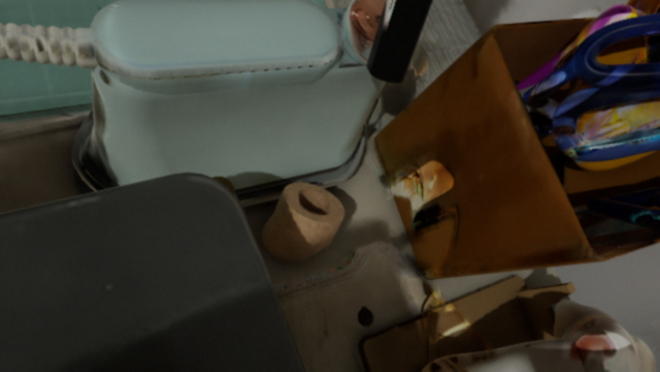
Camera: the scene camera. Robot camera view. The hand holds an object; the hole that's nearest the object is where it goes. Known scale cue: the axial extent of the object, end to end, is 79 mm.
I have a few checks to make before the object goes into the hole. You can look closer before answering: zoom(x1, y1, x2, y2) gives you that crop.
zoom(190, 0, 530, 340)
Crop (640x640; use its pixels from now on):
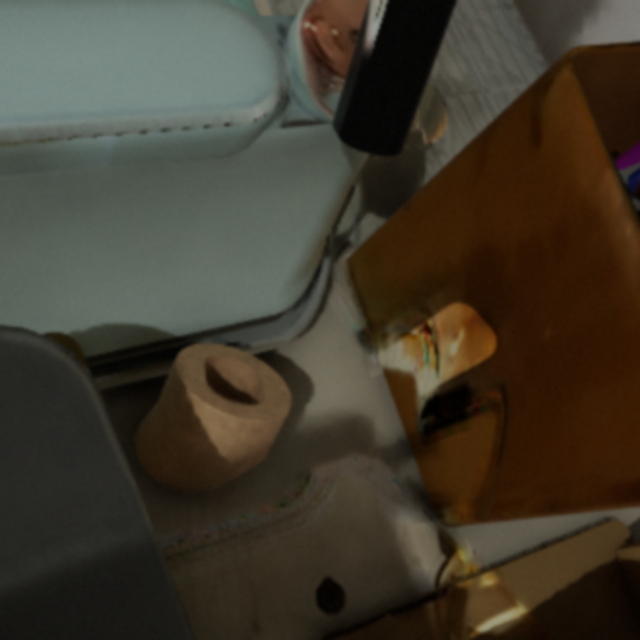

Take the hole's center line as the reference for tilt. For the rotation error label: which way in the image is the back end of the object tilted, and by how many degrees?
Left, 7.1°

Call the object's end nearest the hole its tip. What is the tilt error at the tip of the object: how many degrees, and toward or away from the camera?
5.3° away from the camera

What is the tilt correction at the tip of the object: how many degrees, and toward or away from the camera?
5.3° toward the camera

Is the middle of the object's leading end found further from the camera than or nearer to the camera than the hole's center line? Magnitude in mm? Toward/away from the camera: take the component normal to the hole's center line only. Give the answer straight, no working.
4.2 mm nearer

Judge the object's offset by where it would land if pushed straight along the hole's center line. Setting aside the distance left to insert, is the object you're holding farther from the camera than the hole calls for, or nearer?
Nearer

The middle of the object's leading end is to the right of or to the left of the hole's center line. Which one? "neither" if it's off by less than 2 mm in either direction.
right

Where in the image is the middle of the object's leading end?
x=365, y=140

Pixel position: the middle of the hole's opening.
x=234, y=379

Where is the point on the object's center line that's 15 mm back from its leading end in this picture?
x=385, y=79

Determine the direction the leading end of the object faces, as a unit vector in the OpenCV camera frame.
[-0.24, 0.80, 0.54]

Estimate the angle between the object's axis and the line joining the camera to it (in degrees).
74.2

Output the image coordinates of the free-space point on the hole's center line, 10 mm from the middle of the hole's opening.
x=246, y=353

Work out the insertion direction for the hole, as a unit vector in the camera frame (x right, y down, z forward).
[-0.37, 0.80, 0.47]

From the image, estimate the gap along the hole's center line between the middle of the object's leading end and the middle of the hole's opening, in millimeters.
80.2

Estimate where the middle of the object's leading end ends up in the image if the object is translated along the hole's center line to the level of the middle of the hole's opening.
x=248, y=393
